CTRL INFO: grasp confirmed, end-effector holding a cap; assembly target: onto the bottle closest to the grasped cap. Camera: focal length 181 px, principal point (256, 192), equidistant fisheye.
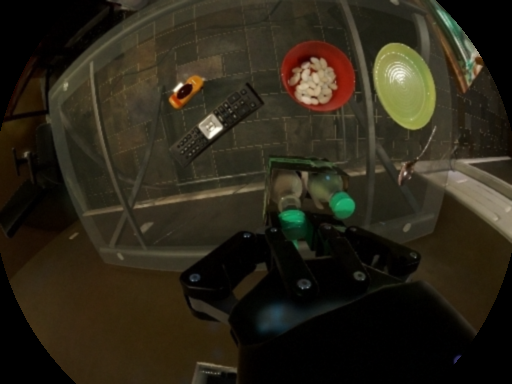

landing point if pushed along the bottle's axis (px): (287, 203)
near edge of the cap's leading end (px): (288, 209)
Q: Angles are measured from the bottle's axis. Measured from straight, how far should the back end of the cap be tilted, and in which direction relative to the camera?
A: 27°, toward the camera
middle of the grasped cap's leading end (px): (290, 217)
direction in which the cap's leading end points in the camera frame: [0.00, -0.77, 0.64]
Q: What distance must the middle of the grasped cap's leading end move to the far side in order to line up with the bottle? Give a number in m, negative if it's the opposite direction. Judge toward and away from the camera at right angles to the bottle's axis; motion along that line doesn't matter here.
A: 0.011
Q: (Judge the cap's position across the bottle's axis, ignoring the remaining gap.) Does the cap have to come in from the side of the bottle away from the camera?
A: No
